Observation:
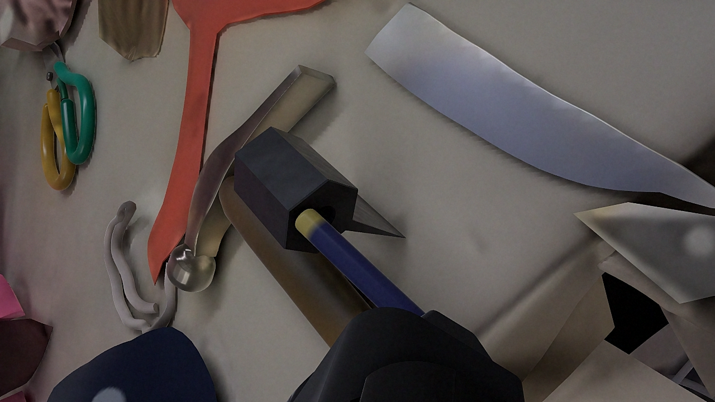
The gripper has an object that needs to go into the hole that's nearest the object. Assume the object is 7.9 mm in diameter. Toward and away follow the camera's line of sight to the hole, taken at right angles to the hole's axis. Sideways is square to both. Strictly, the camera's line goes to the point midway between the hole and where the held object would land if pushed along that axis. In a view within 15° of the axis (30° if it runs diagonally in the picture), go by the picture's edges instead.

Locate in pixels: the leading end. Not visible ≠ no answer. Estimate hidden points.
[303, 217]
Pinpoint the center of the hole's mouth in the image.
[322, 219]
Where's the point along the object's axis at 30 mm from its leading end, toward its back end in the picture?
[372, 283]
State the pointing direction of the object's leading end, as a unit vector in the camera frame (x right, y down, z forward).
[-0.70, -0.62, 0.37]
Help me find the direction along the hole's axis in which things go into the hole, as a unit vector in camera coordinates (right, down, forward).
[-0.60, -0.55, 0.59]
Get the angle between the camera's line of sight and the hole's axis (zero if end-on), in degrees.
53 degrees
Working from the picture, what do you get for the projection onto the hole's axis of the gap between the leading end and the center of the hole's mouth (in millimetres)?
1.7 mm
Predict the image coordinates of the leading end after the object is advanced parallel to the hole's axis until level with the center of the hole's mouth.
[300, 213]
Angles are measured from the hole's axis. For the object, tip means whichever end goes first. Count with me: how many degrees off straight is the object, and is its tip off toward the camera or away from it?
14 degrees, toward the camera.
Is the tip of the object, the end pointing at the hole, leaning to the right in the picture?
No
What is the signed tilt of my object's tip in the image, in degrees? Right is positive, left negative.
-3°
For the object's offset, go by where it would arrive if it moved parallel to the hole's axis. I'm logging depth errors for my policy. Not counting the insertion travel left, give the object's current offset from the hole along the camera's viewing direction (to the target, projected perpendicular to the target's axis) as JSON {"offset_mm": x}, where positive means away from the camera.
{"offset_mm": -9.7}
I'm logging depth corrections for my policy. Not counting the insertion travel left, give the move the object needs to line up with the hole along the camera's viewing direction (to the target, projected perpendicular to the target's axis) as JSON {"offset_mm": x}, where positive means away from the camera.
{"offset_mm": 9.7}
